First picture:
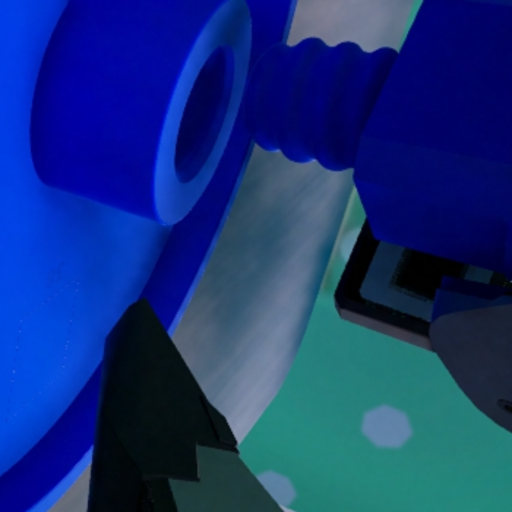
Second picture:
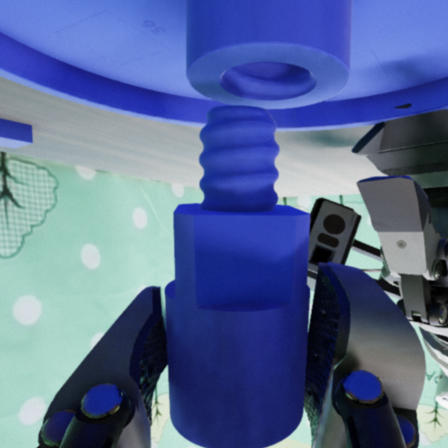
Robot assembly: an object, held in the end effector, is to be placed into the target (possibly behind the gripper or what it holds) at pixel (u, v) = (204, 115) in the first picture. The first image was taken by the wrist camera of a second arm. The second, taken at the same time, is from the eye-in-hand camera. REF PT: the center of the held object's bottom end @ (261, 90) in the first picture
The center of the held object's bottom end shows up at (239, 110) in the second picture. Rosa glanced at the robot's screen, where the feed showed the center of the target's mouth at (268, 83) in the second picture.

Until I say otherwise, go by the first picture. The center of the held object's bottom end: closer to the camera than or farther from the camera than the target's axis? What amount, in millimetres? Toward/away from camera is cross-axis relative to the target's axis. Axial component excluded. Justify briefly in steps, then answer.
The first picture: leading end at (261, 90), target at (204, 115)
The second picture: leading end at (239, 110), target at (268, 83)
Let g be the gap along the axis, d the offset away from the first picture's camera, and s the offset downward in the first picture
s ≈ -6.9 mm
In the first picture it looks 8.5 mm out along the axis: 0.96 g + 0.29 d + 0.01 s = 8.5
In the second picture it looks 6.5 mm out along the axis: 0.94 g - 0.34 d - 0.09 s = 6.5
Solving: g = 7.7 mm, d = 4.0 mm
=> 4.0 mm farther

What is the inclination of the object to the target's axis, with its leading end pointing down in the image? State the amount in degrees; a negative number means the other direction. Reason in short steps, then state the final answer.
Leading end at (261, 90)
30 mm back along its center line: (429, 122)
If it were straight, that would be at (430, 132)
The difference has a component of 8.7 px up in the image
At about 6.22 px/mm, that's 8.7 / 6.22 = 1.4 mm
Its tail end leans asin(1.4 / 30) = 3° that way, so its leading end points down in the image
=> 3

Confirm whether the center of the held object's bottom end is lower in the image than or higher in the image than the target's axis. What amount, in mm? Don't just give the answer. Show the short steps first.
Leading end at (261, 90), target at (204, 115)
Gap along the axis ≈ 7.7 mm
Pushed straight in, it lands at (221, 80)
Its miss has a component of 38.2 px up in the image
Scale that way ≈ 5.53 px/mm
Offset = 38.2 / 5.53 = 6.9 mm
=> 6.9 mm higher

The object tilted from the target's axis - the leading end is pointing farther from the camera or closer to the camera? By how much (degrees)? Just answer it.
9 deg farther

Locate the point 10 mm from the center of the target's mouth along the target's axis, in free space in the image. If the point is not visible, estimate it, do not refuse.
(256, 129)

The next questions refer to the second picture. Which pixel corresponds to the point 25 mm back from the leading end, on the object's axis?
(238, 204)

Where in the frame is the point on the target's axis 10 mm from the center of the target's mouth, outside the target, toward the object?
(267, 121)

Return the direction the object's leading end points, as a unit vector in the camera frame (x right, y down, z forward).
[0.02, -0.97, -0.25]

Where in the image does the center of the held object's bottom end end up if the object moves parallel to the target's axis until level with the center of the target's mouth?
(239, 80)
